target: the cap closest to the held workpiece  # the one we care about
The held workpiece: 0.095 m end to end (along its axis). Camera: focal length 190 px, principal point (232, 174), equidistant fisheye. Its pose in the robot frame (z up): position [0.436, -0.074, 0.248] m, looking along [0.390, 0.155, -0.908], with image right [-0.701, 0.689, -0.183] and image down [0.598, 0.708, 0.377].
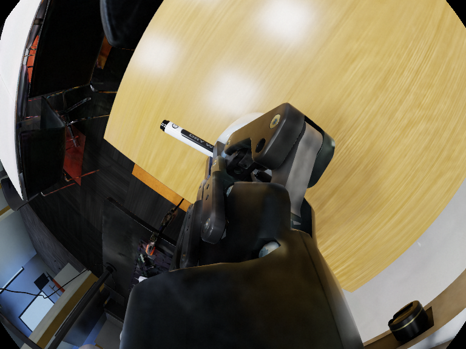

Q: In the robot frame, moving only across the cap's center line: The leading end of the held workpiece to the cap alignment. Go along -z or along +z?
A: -z

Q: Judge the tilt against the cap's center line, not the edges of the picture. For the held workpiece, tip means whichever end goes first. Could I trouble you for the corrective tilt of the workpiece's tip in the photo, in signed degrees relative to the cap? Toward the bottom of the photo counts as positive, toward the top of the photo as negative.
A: +2°

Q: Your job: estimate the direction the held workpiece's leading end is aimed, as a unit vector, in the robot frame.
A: [-0.25, 0.96, -0.13]

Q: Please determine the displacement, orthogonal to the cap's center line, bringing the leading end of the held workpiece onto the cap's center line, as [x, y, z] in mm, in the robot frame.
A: [0.1, 0.1, -8.7]

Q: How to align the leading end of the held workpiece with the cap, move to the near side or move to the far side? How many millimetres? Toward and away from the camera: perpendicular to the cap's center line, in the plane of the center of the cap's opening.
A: Hard to tell from this view: probably between 14.0 mm to the near side and 14.0 mm to the far side. I'd look again from closer, or from another side.

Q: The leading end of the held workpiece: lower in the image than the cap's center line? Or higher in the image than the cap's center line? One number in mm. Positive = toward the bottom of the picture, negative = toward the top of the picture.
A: 3.0
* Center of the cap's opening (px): (257, 173)
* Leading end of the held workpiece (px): (256, 176)
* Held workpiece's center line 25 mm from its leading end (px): (232, 163)
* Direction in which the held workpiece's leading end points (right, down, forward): [0.86, 0.48, 0.17]

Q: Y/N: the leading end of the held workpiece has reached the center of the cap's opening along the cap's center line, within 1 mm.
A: Yes
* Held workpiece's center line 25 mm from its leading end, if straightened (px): (232, 162)
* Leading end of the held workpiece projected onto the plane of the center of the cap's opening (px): (256, 176)
